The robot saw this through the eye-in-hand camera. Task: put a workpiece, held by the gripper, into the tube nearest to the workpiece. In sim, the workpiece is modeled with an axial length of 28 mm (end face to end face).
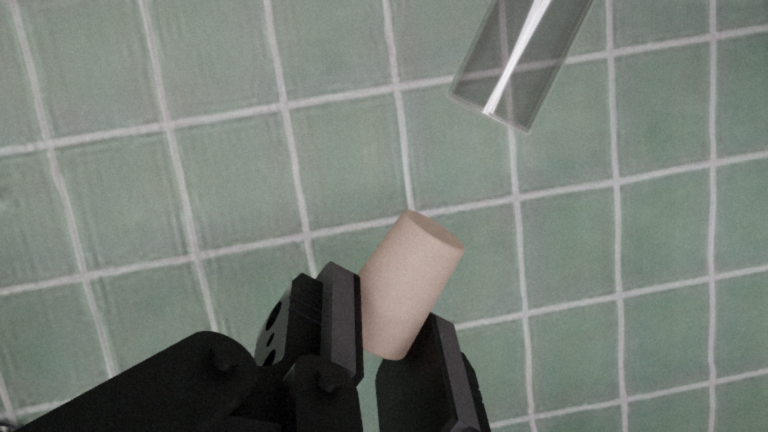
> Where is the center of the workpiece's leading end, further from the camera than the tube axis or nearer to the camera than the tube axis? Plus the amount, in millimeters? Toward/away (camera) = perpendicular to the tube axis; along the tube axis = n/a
Can't tell exactly from this view: probably between 19.0 mm nearer and 4.0 mm further. A closer look or another angle would help.
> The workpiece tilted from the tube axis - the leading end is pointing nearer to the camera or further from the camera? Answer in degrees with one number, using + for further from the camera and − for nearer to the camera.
0
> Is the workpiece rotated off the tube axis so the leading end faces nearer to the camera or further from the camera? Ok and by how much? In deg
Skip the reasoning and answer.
0 degrees
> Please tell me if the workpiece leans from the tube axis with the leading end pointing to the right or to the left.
right
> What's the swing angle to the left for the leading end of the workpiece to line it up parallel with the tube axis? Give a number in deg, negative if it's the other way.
7
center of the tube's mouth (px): (486, 116)
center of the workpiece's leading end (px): (435, 228)
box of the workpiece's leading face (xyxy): [403, 208, 466, 250]
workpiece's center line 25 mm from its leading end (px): (373, 323)
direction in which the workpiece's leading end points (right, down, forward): [0.52, -0.83, -0.21]
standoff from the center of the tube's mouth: 25.5 mm
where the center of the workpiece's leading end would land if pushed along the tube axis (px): (488, 118)
